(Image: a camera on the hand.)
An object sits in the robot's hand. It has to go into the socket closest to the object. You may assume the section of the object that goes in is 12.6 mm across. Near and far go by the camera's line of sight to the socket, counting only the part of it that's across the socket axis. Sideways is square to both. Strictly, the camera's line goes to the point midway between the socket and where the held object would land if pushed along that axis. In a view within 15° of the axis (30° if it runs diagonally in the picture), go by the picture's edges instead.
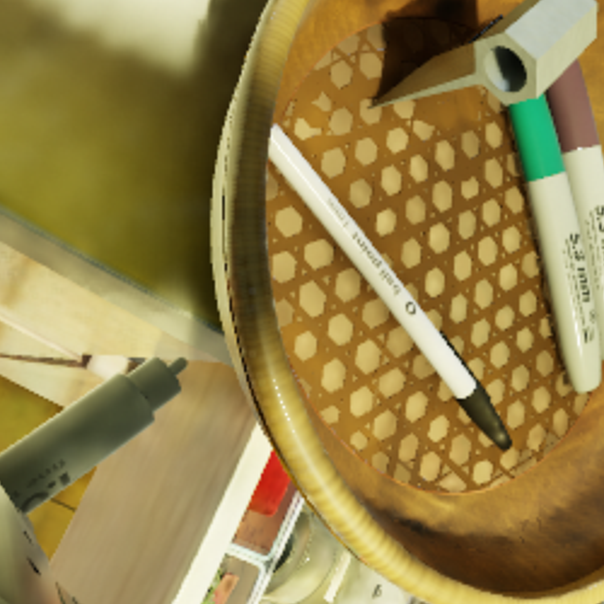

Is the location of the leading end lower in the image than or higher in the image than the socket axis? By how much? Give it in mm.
4.2 mm lower

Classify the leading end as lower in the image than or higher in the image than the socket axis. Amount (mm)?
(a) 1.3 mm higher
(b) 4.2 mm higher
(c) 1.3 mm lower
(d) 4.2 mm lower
d

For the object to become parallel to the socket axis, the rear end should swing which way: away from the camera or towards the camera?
Away

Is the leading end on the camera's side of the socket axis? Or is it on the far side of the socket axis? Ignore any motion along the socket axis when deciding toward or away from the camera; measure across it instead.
Camera's side

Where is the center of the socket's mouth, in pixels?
(505, 69)

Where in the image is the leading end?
(186, 359)

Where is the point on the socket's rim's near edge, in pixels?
(519, 56)

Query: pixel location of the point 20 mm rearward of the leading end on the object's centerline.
(106, 417)

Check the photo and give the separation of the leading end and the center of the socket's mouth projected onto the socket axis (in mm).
129.4

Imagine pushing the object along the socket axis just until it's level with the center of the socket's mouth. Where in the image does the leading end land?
(526, 70)

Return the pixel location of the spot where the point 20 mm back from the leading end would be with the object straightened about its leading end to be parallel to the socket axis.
(107, 419)
